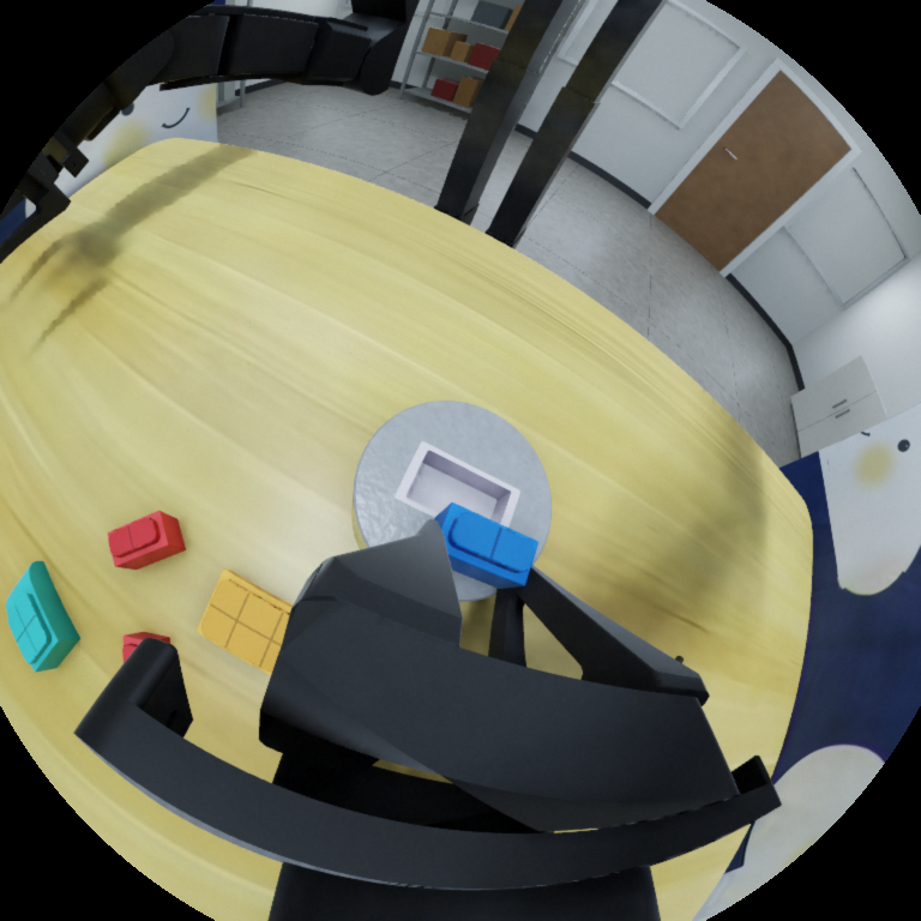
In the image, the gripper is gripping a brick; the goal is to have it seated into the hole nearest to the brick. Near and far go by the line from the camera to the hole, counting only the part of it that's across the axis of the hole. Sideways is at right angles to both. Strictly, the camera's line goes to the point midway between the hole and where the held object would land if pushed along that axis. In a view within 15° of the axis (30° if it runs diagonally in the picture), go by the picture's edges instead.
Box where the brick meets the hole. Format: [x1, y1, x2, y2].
[350, 340, 640, 630]
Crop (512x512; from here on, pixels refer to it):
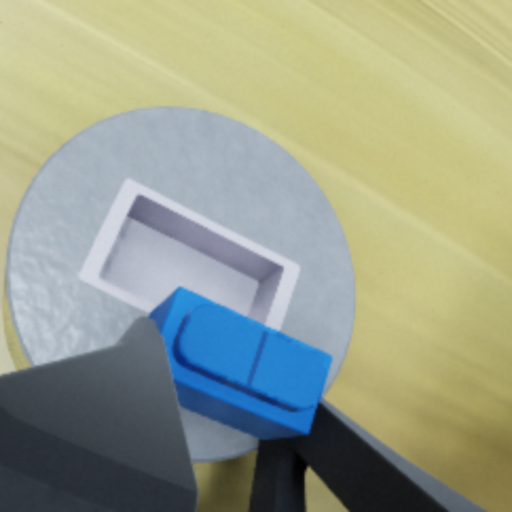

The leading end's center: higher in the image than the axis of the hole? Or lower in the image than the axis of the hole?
lower

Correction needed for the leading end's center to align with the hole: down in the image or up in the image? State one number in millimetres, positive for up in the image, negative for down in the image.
20.2

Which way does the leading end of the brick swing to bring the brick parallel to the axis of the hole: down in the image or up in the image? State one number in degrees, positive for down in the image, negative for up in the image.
-2

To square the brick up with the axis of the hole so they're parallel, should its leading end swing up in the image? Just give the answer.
yes

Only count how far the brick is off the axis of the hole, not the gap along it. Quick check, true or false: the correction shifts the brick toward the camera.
False
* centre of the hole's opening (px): (196, 272)
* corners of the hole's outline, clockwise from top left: (137, 192), (284, 267), (255, 352), (97, 277)
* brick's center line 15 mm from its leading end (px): (237, 365)
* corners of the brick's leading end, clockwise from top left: (151, 310), (287, 371), (265, 441), (122, 381)
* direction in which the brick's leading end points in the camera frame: [-0.31, 0.37, 0.88]
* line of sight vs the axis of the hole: 23 degrees
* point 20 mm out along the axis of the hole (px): (229, 245)
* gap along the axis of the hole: 3.9 mm
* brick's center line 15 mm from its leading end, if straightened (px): (236, 369)
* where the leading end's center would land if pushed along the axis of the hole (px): (202, 378)
